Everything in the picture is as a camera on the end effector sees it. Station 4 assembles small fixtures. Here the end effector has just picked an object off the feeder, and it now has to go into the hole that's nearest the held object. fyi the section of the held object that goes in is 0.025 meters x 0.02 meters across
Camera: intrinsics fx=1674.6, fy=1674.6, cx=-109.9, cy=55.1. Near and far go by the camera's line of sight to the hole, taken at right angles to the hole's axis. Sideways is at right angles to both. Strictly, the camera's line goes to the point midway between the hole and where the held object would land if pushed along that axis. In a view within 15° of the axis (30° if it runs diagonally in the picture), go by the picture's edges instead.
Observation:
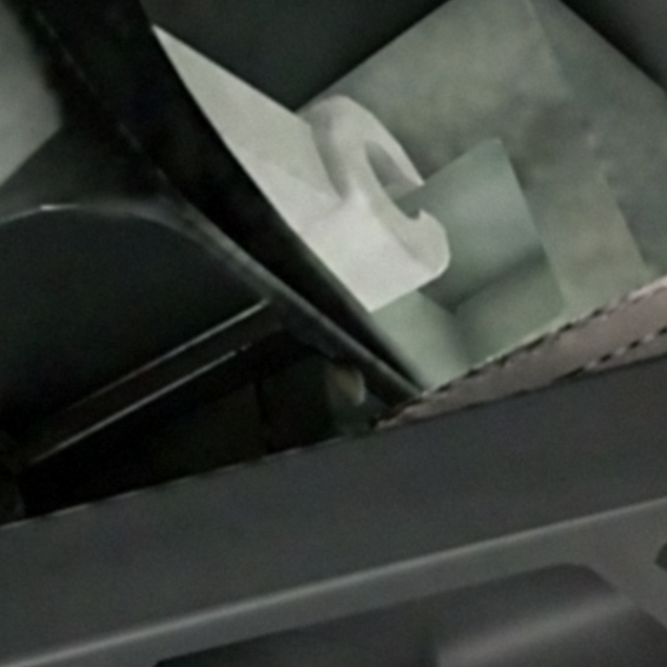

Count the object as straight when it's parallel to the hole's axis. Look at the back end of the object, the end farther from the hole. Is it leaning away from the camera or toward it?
Toward it

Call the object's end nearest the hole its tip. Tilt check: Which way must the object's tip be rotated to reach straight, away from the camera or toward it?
The tip must be rotated 16° toward the camera.

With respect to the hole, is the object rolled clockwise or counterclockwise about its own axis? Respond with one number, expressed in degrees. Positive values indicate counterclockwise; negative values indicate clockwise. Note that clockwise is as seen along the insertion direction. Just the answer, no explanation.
-1

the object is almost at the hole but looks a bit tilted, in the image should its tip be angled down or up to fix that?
its tip should be angled down.

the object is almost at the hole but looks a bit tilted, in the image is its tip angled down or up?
its tip is angled up.

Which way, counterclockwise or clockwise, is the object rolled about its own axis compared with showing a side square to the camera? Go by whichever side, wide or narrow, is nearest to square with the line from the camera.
clockwise

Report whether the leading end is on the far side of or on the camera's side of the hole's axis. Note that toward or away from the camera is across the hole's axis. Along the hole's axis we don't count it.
far side
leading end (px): x=371, y=245
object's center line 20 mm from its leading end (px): x=292, y=200
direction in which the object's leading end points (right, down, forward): [0.67, 0.35, 0.65]
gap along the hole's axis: 5.4 mm
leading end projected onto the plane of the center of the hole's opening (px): x=397, y=263
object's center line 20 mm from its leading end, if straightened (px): x=269, y=173
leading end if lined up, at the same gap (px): x=420, y=250
